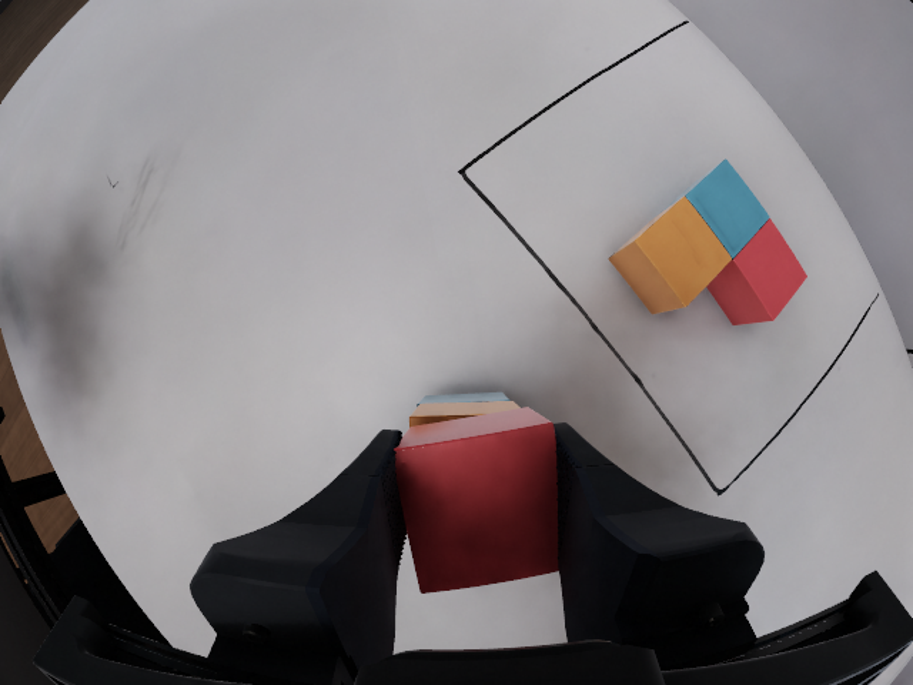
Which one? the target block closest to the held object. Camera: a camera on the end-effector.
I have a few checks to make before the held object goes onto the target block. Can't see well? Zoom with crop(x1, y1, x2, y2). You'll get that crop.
crop(340, 380, 610, 650)
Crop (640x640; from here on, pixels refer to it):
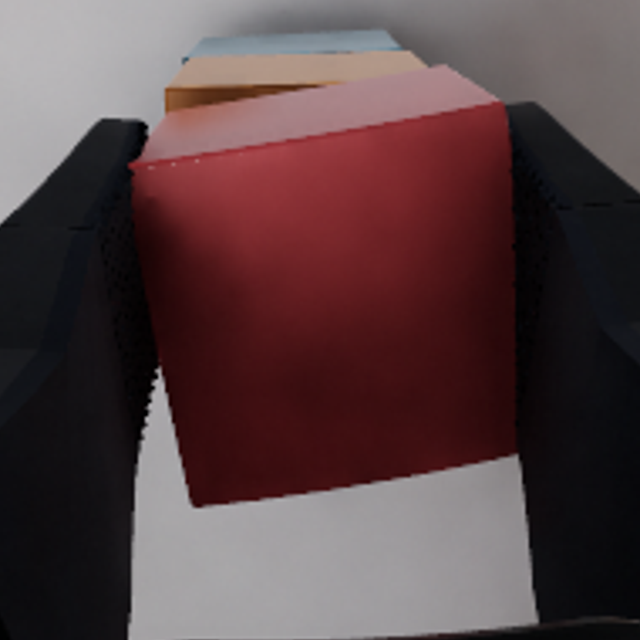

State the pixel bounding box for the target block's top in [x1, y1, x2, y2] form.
[160, 76, 444, 349]

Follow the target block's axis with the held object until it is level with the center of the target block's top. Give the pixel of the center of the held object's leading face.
(329, 220)

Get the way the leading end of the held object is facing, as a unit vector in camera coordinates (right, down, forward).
[0.01, 0.05, 1.00]

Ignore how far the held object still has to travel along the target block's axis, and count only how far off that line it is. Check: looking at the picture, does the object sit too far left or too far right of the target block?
Too far right

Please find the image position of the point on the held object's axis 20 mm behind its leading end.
(336, 267)

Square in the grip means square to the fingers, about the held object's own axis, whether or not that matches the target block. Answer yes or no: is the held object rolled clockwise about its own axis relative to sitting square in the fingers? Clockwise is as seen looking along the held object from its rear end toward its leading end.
no

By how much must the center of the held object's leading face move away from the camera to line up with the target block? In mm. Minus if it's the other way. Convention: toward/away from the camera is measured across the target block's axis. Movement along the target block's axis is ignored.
-0.5

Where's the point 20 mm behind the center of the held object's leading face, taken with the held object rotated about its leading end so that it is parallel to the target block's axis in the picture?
(335, 270)

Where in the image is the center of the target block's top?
(306, 219)

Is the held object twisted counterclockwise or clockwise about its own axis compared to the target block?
counterclockwise

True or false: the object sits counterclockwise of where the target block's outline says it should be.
True.

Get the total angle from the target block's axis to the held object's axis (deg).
1
